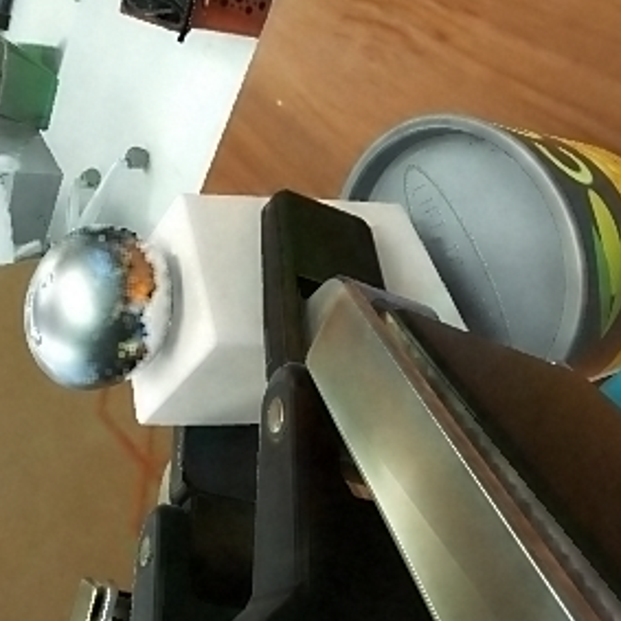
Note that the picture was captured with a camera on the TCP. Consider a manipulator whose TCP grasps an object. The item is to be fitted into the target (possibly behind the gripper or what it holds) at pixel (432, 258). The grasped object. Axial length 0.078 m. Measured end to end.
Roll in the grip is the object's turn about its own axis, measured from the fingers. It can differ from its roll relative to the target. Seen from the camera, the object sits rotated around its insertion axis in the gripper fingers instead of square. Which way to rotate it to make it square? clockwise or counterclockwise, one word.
counterclockwise
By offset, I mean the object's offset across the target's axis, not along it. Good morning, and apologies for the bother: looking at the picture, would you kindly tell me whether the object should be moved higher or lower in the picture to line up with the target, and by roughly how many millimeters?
Higher, by 11 mm
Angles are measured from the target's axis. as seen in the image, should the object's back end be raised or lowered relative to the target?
it should be lowered.
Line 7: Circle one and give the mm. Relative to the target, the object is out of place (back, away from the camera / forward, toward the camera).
Back, away from the camera, 8 mm
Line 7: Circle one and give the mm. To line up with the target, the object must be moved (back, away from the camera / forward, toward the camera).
Forward, toward the camera, 8 mm
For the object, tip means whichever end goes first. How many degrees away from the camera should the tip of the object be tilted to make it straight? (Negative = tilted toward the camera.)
3°
